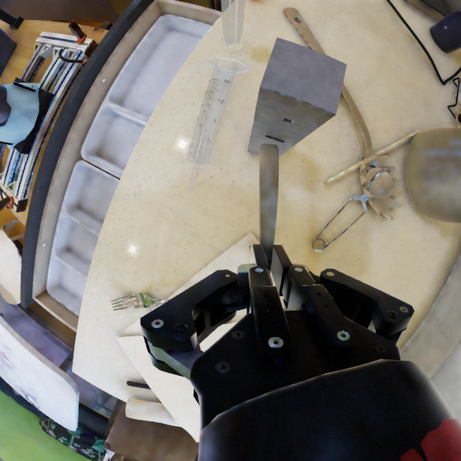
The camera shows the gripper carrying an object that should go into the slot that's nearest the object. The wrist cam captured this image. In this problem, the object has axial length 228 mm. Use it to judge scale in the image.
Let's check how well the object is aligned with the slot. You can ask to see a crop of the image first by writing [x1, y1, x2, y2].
[220, 80, 340, 200]
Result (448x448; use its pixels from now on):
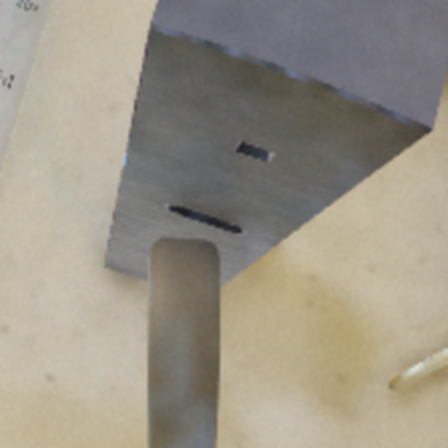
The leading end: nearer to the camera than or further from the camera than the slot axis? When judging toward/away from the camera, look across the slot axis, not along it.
Nearer
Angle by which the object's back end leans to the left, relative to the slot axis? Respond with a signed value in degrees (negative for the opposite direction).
-16
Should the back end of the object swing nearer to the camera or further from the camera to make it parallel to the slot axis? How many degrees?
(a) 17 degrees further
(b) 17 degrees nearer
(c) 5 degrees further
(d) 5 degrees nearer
c
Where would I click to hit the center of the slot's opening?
(205, 219)
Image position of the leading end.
(184, 238)
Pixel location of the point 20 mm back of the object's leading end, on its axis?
(183, 332)
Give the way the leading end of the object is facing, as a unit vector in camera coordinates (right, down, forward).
[0.03, -1.00, -0.09]
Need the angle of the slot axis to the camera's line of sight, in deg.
76 degrees
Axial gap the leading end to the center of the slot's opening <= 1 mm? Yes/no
No
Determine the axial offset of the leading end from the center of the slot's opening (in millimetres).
7.4 mm
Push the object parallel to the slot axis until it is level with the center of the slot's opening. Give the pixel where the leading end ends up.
(194, 206)
